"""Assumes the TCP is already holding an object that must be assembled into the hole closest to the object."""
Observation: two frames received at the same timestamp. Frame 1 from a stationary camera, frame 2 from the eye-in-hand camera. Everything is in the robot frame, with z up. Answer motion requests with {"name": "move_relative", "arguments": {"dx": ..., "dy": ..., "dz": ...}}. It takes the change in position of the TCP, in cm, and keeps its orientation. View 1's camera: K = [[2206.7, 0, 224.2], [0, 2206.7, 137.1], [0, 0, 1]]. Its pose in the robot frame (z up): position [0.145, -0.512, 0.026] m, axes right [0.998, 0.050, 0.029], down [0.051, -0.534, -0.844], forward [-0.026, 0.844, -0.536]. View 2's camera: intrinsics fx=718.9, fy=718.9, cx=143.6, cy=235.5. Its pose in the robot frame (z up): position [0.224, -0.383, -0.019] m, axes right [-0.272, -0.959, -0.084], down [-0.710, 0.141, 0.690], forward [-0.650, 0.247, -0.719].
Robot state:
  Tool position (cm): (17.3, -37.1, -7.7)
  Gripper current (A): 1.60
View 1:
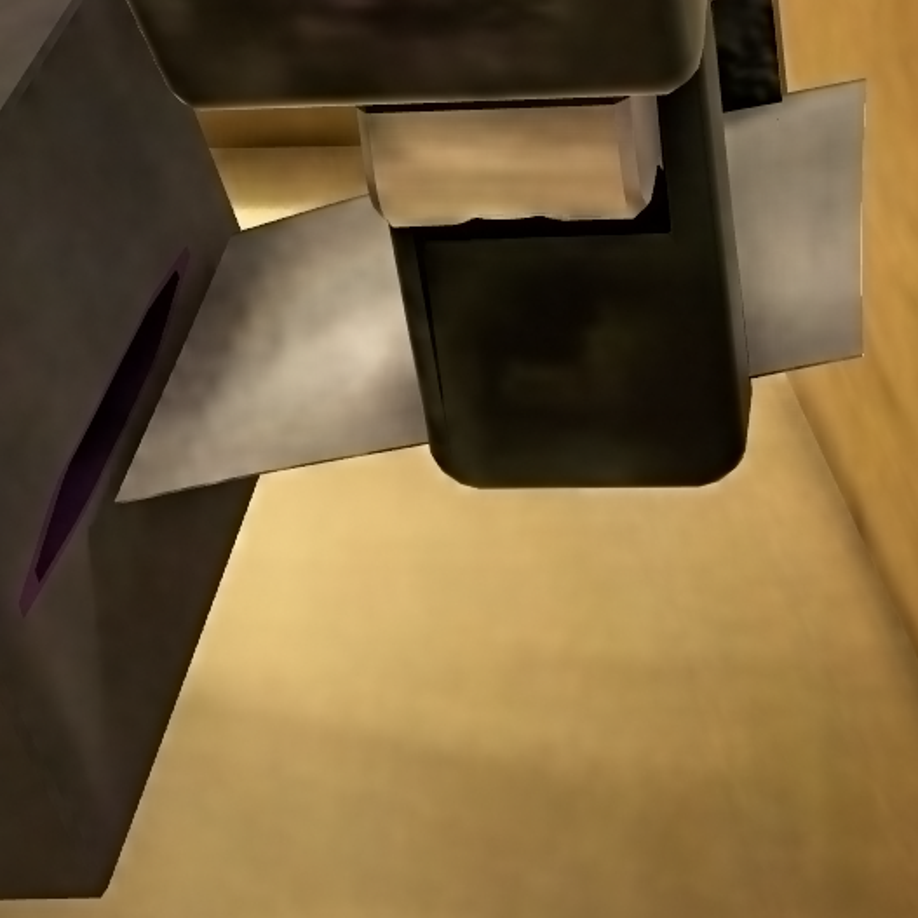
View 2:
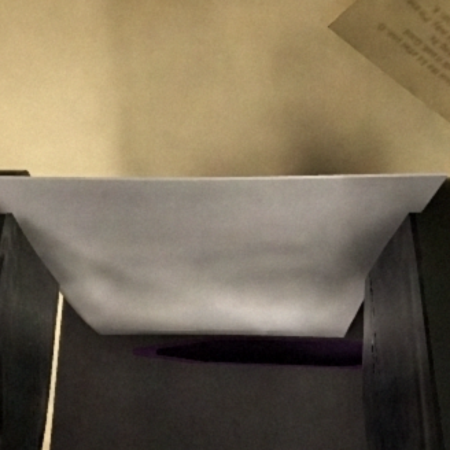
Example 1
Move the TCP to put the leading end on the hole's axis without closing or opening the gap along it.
{"name": "move_relative", "arguments": {"dx": -0.3, "dy": -0.9, "dz": 0.2}}
